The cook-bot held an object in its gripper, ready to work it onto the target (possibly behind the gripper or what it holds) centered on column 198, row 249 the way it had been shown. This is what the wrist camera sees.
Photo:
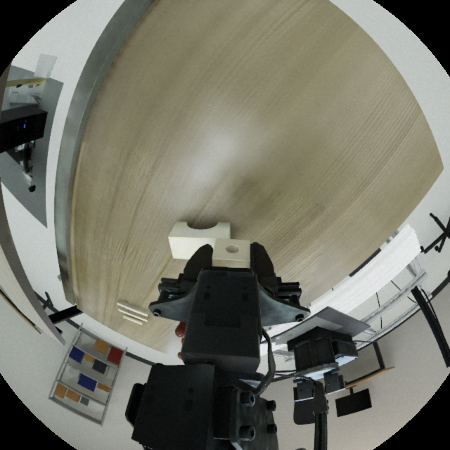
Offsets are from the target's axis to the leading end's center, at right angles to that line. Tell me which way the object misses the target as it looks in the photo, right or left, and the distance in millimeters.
Right, 32 millimeters
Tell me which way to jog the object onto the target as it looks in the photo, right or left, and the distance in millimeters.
Left, 32 millimeters
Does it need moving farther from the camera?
Yes.
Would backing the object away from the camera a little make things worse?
No
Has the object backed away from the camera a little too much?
No
